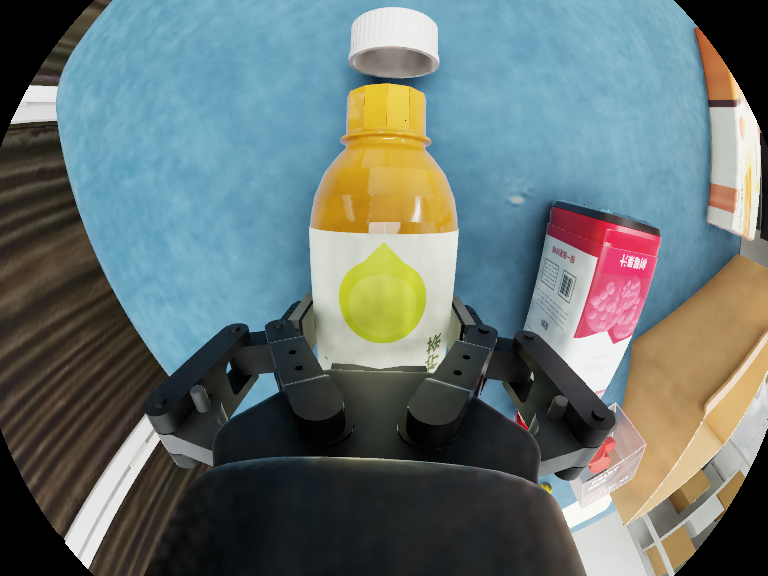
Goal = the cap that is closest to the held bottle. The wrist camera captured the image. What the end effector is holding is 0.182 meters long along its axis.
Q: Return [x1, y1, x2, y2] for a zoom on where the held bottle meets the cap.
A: [190, 30, 550, 390]
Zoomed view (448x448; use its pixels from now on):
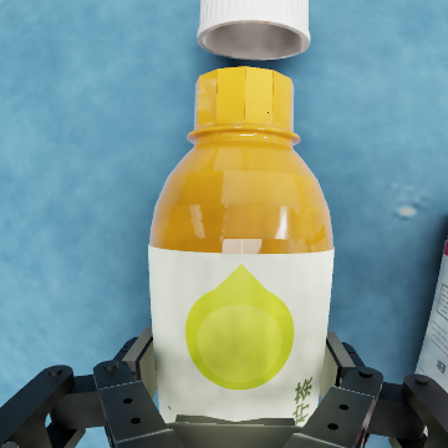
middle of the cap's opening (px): [253, 42]
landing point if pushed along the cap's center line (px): [245, 42]

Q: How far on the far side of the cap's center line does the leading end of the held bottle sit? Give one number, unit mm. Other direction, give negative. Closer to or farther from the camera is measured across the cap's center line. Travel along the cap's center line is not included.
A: -0.1
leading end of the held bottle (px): [244, 84]
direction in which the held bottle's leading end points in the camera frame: [0.02, -0.95, -0.32]
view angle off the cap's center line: 67°
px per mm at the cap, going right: 2.7
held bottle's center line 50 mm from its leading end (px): [242, 215]

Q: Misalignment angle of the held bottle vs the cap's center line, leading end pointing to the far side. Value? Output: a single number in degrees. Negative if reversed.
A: 4

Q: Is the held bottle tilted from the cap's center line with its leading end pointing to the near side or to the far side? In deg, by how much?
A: far side, 4°
